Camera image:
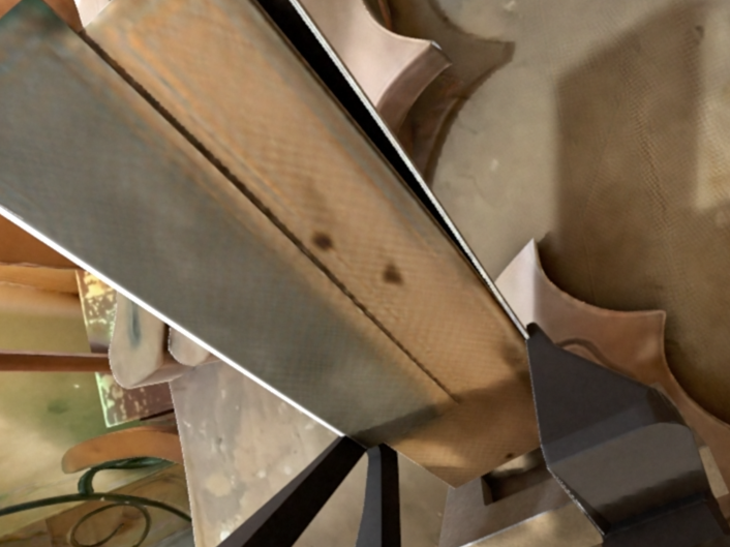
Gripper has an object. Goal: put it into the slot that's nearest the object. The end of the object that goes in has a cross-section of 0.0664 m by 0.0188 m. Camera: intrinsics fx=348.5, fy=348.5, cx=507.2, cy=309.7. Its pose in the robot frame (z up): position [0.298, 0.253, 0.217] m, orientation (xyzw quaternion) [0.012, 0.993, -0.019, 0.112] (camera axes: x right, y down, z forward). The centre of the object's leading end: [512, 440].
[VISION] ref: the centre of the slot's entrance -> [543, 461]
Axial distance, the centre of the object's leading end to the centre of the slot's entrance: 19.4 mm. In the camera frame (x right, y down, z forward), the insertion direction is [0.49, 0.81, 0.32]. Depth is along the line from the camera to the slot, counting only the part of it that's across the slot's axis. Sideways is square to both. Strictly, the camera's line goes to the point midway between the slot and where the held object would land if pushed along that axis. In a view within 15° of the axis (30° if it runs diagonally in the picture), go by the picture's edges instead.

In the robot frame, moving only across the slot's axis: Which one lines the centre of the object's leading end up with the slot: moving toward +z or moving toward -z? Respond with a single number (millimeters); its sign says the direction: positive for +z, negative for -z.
-2

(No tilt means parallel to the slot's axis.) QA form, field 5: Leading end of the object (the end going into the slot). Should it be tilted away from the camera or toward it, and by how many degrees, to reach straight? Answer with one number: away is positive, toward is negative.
-14°

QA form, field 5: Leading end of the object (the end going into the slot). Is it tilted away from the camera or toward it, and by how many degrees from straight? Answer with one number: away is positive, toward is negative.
14°

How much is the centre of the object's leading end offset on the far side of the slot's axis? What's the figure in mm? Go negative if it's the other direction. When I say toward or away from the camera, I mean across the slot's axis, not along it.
0

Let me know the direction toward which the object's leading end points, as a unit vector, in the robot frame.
[-0.34, 0.66, -0.67]

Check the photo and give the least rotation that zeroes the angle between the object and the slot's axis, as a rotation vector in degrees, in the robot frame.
[14, 6, -1]

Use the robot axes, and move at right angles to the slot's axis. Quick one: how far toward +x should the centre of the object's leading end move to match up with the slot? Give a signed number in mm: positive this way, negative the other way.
-4

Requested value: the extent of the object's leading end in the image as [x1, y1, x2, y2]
[448, 394, 587, 489]

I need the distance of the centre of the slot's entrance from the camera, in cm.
17.1 cm

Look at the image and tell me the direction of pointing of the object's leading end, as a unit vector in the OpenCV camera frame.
[0.49, 0.67, 0.55]

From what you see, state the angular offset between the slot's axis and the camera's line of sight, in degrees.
49

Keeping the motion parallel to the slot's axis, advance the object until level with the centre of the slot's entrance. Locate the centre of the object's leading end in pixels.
[533, 470]
